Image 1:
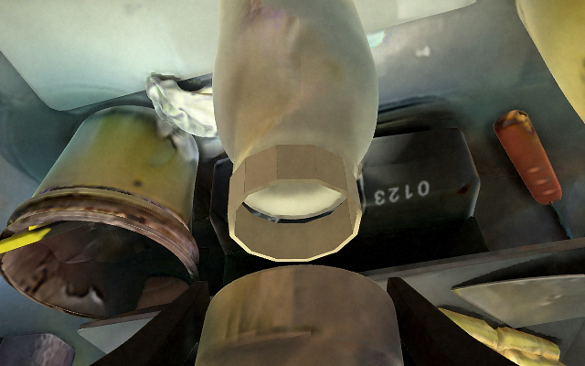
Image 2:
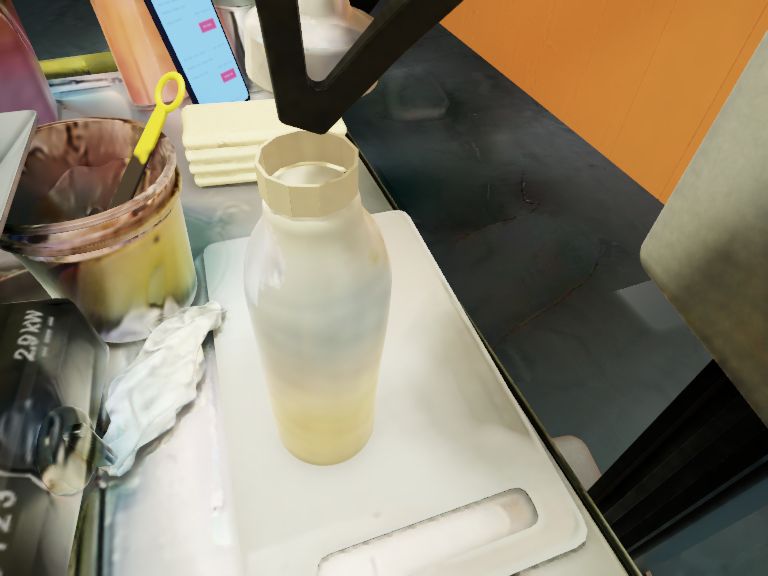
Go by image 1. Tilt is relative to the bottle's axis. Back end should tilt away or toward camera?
away
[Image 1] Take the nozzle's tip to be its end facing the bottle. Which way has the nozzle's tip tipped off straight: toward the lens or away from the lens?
Away from the lens, by 5°.
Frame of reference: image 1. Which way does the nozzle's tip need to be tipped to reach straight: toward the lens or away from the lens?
Toward the lens, by 5°.
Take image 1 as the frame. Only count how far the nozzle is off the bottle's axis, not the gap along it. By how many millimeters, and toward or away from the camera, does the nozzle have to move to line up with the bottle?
3.9 mm away from the camera.
